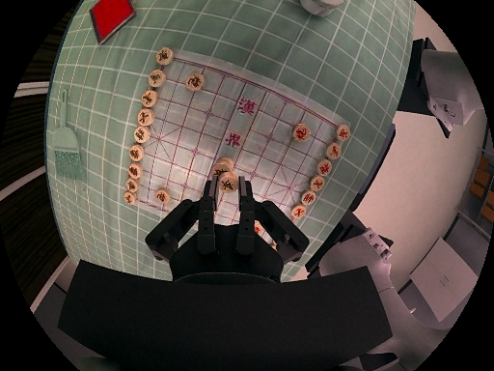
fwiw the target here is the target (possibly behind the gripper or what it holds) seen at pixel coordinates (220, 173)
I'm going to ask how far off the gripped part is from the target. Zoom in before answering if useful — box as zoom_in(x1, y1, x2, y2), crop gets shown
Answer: zoom_in(180, 120, 280, 220)
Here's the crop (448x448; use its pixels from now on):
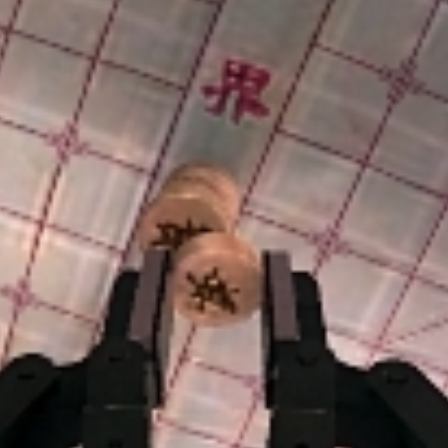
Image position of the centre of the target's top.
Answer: (182, 238)
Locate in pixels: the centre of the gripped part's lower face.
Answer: (217, 269)
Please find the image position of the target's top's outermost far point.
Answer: (171, 279)
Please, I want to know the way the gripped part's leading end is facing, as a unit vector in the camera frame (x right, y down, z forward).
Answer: [-0.06, -0.60, 0.80]
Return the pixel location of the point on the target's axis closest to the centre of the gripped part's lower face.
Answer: (179, 246)
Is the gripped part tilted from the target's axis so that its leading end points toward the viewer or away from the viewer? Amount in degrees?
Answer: Can't tell exactly from this view: somewhere between 18.0° toward and 12.0° away. A closer look or another angle would help.
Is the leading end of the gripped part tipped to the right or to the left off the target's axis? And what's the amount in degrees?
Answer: Can't tell exactly from this view: probably between 30.0° left and 2.0° left. A closer look or another angle would help.
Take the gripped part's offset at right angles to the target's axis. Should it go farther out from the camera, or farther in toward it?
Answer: Farther in toward the camera, 3.3 mm.
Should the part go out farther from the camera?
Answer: No
